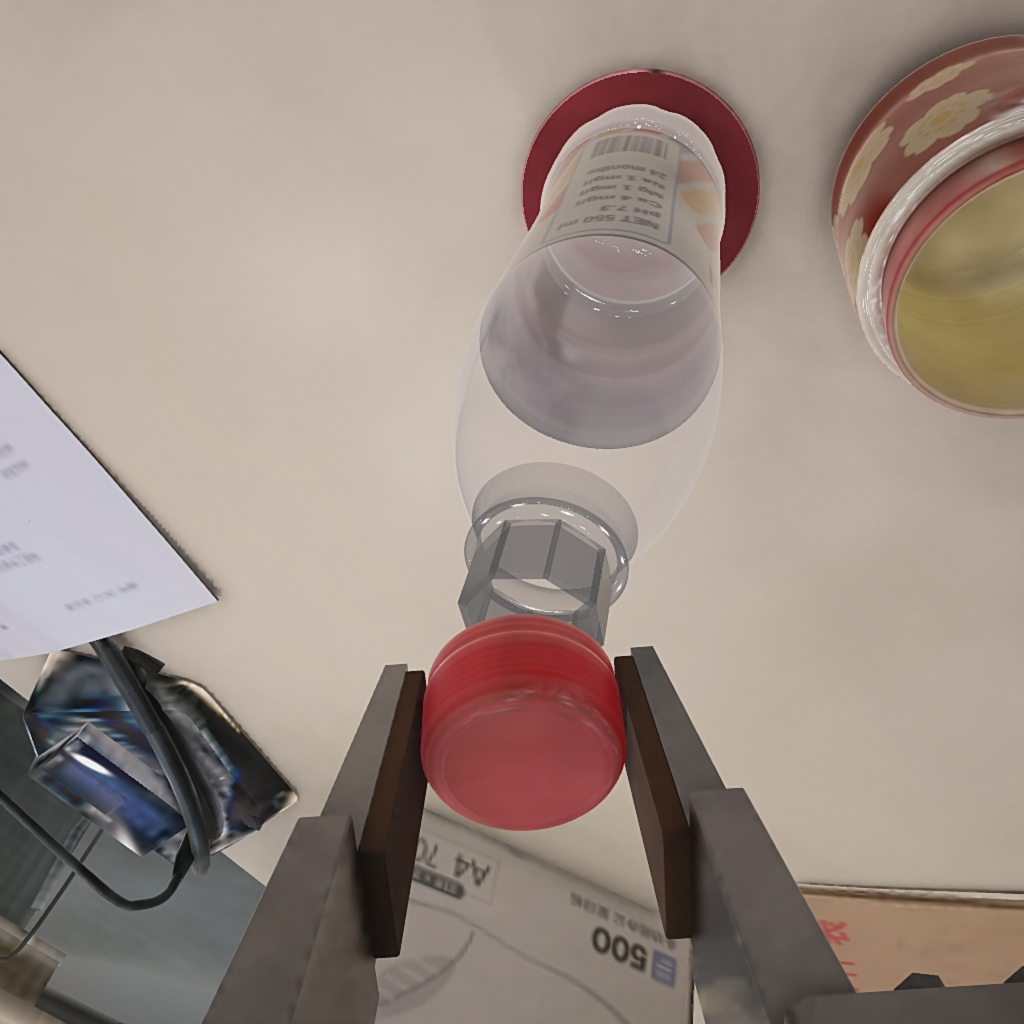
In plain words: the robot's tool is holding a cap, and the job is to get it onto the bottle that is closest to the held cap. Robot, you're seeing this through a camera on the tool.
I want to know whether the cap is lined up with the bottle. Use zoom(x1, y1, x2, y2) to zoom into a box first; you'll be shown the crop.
zoom(300, 450, 660, 810)
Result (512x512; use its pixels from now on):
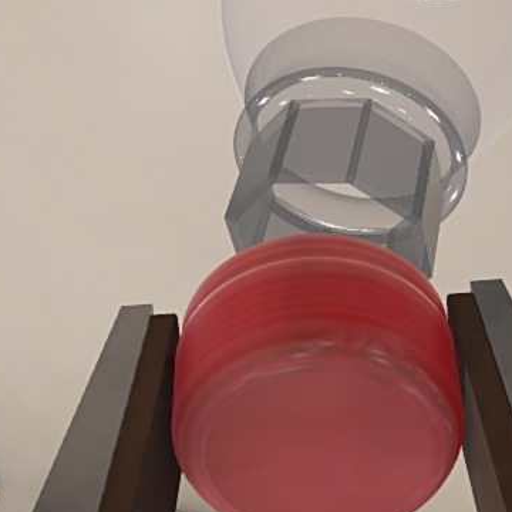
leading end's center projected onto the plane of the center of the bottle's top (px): [332, 262]
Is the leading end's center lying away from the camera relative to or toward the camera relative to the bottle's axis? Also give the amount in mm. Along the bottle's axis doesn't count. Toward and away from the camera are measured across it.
away, 2.6 mm
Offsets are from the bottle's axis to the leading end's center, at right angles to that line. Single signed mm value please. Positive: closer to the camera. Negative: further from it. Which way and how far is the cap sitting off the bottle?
-2.6
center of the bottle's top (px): [328, 247]
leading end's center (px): [315, 338]
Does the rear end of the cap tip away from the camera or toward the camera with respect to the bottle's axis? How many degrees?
toward, 12.7 degrees
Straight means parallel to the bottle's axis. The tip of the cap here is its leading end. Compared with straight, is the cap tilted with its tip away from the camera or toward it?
It's tilted with its tip away from the camera.
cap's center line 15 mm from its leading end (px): [318, 432]
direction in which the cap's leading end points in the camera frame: [-0.01, -0.49, 0.87]
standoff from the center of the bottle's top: 12.1 mm
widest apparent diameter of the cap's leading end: 266 px
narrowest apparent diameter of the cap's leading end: 202 px
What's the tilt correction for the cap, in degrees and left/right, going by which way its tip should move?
10.3° right
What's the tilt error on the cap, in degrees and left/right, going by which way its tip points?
10.3° left
